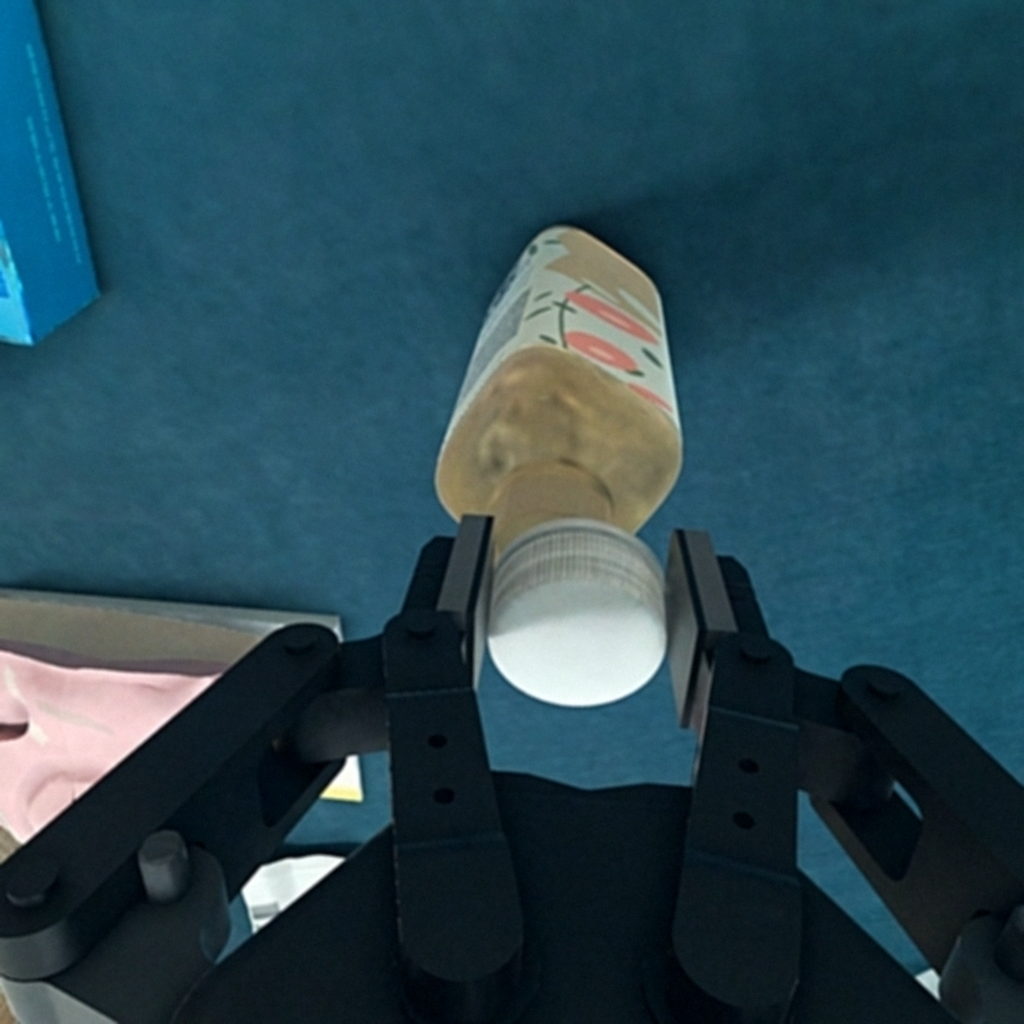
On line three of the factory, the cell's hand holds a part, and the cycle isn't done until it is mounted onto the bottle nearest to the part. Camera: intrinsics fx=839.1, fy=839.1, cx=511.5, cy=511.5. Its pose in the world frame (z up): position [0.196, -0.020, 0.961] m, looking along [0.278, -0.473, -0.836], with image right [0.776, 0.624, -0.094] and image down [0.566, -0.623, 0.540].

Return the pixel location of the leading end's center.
(577, 587)
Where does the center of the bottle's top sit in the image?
(546, 565)
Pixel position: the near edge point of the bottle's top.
(550, 508)
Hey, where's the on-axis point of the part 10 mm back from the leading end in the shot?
(576, 618)
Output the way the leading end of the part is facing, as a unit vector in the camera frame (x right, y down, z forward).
[0.07, -0.57, 0.82]
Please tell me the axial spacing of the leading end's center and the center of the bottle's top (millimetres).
12.5 mm
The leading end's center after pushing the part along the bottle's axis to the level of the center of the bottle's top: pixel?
(578, 554)
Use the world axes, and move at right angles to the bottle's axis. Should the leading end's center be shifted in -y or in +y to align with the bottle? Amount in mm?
-y, 7.6 mm
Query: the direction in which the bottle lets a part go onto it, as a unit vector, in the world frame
[0.00, 0.00, -1.00]
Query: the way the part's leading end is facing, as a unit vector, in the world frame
[-0.04, 0.01, -1.00]
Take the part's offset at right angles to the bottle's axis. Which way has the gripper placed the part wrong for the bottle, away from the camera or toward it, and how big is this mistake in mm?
Toward the camera, 4.0 mm.
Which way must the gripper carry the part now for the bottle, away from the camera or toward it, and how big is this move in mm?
Away from the camera, 4.0 mm.
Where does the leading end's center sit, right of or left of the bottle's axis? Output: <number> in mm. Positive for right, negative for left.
+7.3
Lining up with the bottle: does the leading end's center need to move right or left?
left
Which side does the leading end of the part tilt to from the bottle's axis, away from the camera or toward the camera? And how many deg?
toward, 2°
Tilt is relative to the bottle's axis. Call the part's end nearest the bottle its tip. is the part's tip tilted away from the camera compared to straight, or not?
no
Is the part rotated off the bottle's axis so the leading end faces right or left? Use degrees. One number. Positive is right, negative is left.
-1
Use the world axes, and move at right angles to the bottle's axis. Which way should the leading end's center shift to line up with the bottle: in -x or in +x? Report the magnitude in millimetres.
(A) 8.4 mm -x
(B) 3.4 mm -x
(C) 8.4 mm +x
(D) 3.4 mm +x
B
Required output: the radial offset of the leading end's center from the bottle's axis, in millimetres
8.3 mm
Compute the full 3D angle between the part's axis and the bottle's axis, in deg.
2°
